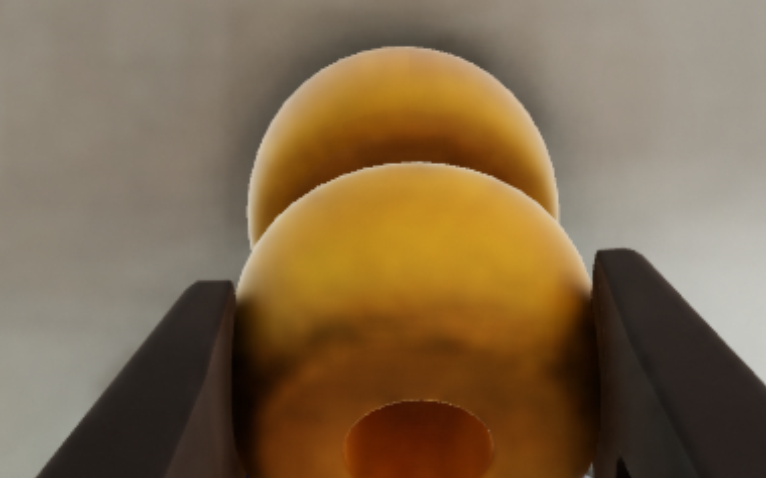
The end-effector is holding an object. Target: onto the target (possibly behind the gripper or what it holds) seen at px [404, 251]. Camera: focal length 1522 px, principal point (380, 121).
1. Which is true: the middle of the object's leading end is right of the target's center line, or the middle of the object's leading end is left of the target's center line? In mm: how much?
0.6 mm right
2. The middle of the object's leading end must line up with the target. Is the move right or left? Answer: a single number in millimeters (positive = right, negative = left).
-0.6
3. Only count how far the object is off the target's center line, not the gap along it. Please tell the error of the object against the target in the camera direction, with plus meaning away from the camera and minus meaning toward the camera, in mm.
-2.8 mm
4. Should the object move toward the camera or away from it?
away
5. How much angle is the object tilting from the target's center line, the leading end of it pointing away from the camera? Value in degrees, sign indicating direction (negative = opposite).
-14
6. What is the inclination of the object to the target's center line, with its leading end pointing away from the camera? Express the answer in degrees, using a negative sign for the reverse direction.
-14
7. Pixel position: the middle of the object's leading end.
(412, 278)
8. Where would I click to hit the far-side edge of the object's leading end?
(417, 391)
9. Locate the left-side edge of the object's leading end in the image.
(252, 284)
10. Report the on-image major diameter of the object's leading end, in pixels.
321
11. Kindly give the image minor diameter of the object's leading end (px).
239
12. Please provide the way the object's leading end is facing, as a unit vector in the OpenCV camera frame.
[-0.01, -0.59, 0.81]
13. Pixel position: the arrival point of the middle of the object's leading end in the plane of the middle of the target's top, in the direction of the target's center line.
(410, 221)
